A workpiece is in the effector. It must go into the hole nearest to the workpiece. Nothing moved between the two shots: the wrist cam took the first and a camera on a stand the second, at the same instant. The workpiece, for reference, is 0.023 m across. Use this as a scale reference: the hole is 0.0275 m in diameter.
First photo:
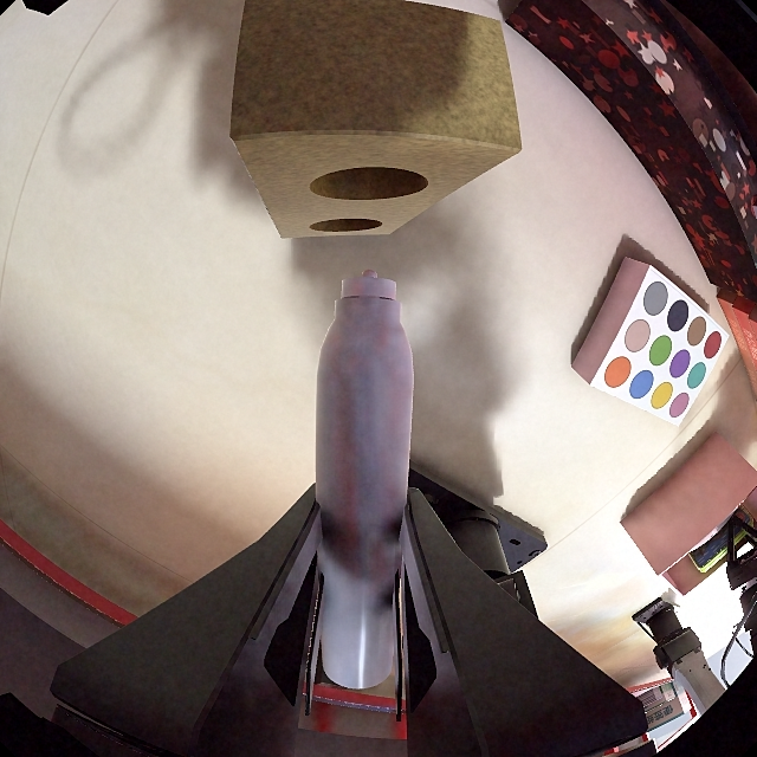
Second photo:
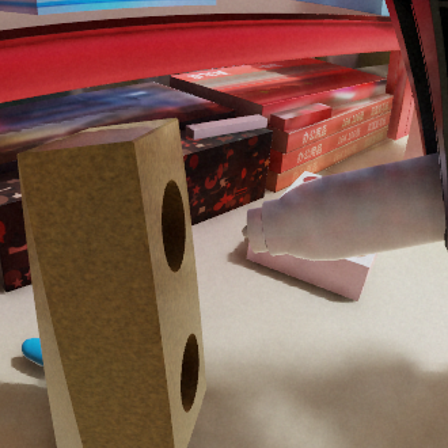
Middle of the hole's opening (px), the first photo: [368, 185]
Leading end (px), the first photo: [369, 269]
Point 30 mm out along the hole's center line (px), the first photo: [373, 311]
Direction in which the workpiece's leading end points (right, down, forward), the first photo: [0.04, -1.00, -0.09]
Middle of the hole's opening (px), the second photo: [174, 226]
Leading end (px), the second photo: [242, 232]
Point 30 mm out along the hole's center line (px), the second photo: [276, 220]
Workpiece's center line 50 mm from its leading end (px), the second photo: [414, 202]
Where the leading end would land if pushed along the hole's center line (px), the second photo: [175, 235]
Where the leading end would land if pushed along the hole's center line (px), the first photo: [366, 189]
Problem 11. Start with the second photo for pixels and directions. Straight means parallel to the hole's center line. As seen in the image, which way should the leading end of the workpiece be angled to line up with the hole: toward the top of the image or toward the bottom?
top
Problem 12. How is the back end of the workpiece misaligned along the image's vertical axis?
Tilted up
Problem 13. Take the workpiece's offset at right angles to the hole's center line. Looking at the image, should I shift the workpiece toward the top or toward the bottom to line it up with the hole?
Shift it toward the top of the image.
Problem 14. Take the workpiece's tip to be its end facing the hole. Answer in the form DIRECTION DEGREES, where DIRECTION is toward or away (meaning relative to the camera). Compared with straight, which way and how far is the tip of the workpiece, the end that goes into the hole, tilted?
away 8
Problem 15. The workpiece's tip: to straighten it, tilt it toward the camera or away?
Toward, by 8°.
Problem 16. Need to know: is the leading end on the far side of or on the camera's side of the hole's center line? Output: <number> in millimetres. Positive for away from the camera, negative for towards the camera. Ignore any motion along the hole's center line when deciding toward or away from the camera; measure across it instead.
0.9
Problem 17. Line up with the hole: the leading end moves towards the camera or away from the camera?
Towards
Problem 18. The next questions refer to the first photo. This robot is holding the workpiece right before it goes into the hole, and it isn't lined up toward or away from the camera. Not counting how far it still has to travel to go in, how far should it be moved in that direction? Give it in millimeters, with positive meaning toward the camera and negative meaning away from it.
+3.0 mm
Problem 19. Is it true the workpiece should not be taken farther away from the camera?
Yes
